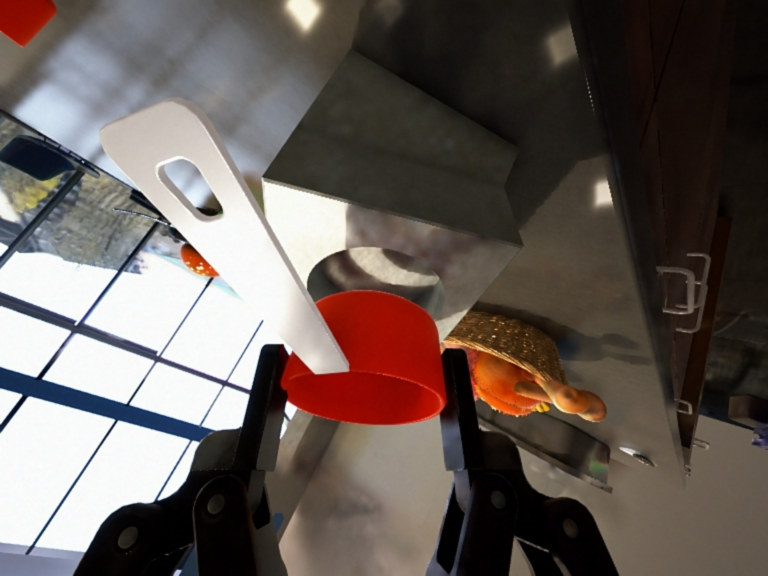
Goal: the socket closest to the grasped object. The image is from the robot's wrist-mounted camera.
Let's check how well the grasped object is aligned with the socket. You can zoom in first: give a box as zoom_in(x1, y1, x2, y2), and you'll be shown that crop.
zoom_in(250, 170, 490, 410)
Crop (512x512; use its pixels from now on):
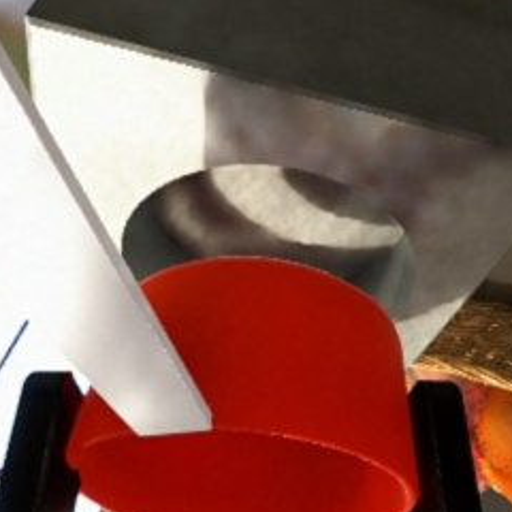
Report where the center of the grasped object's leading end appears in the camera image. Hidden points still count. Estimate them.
(258, 334)
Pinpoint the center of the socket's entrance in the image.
(267, 274)
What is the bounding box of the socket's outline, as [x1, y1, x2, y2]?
[121, 165, 416, 350]
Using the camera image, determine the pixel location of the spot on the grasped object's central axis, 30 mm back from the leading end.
(242, 477)
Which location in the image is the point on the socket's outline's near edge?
(281, 166)
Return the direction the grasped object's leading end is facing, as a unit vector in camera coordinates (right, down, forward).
[0.07, -0.77, 0.63]
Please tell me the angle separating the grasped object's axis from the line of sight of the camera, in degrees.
59°
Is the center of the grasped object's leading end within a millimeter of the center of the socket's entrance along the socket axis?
No
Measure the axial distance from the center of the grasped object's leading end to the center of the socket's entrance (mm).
11.6 mm
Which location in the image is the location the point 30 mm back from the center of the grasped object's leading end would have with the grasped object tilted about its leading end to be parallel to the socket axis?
(240, 477)
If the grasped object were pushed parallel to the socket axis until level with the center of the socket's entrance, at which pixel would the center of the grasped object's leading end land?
(264, 290)
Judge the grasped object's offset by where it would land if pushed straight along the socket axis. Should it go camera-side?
Yes.
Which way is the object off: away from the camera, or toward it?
away
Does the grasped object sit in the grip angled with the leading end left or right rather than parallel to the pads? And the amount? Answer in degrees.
Right, 5°
